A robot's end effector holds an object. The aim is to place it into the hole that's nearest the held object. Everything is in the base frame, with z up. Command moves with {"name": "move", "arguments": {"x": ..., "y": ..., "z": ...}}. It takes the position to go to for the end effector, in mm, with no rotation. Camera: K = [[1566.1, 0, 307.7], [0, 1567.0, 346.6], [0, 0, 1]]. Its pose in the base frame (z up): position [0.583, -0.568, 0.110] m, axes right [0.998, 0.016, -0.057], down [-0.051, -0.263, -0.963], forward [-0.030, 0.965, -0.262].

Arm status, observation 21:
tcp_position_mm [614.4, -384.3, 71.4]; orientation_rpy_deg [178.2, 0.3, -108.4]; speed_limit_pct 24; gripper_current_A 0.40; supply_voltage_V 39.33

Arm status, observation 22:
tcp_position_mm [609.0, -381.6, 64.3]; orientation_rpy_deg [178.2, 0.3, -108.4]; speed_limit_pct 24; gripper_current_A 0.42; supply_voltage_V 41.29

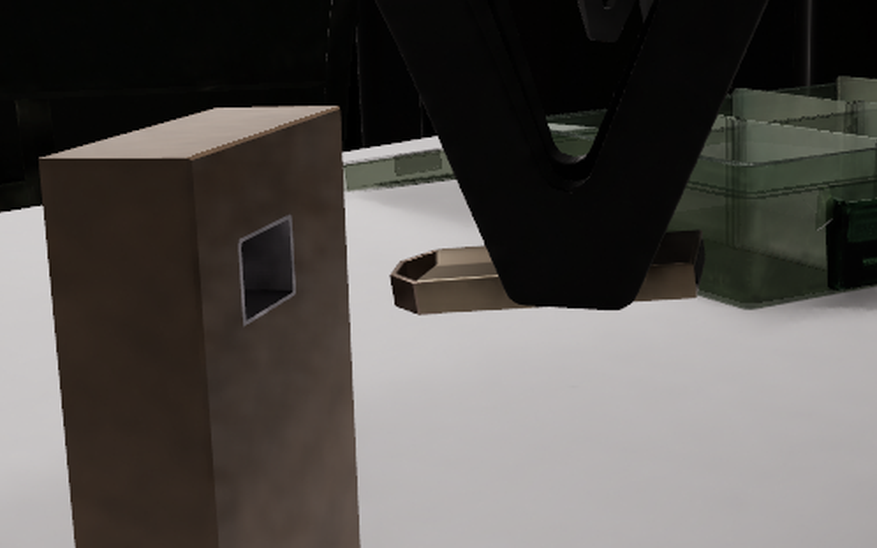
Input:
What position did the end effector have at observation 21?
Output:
[614.4, -384.3, 71.4]
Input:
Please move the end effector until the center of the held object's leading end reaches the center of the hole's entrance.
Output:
{"name": "move", "arguments": {"x": 592.2, "y": -370.1, "z": 64.6}}
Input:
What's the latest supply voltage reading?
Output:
41.29 V
